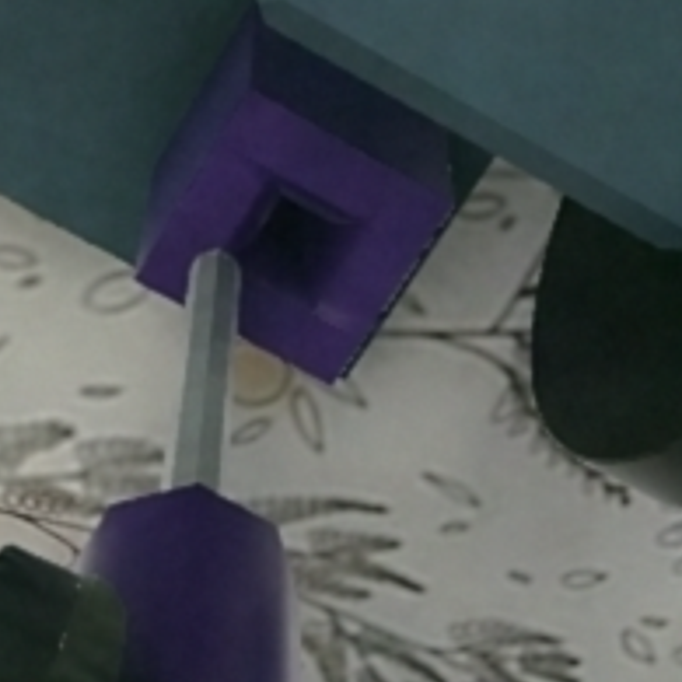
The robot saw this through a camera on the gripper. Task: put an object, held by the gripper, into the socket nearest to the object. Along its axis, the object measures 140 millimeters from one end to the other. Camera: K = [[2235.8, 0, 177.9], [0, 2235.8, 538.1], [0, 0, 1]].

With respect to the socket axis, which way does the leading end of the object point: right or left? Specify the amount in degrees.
0°

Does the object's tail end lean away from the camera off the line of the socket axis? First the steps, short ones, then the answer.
If it were straight, the object would be seen about 23° from end-on
It's seen about 16° from end-on
Its tail end leans 23 - 16 = 7° toward the camera, so its leading end points away from the camera
Answer: No

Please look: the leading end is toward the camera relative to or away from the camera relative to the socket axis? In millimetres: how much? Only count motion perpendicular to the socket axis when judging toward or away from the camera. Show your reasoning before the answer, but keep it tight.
Leading end at [216, 268], socket at [292, 243]
Gap along the axis ≈ 5.0 mm
Pushed straight in, it lands at [217, 250]
Its miss has a component of 11.6 px away from the camera
Scale that way ≈ 8.44 px/mm
Offset = 11.6 / 8.44 = 1.4 mm
Answer: 1.4 mm away
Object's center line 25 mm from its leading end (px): [208, 338]
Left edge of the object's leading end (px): [193, 266]
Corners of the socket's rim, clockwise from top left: [274, 177], [362, 226], [310, 307], [222, 260]
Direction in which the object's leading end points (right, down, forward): [0.04, -0.39, 0.92]
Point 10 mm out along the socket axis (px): [291, 279]
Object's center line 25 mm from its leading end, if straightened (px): [205, 368]
